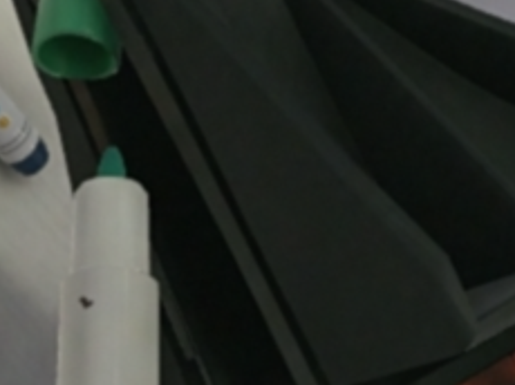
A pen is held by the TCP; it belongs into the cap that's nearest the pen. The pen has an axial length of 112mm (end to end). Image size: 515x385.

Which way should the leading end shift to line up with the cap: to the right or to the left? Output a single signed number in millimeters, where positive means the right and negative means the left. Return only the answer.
-6.3

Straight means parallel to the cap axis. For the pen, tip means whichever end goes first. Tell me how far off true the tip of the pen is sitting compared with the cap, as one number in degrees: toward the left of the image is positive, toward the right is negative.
5°
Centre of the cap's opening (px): [74, 57]
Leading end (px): [112, 147]
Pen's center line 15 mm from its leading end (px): [110, 255]
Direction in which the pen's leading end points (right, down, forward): [0.00, -0.91, 0.41]
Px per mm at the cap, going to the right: 7.5
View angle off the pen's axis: 63°
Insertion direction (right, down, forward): [0.08, -0.89, 0.45]
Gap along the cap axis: 12.3 mm
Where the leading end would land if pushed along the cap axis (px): [120, 69]
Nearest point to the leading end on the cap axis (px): [64, 135]
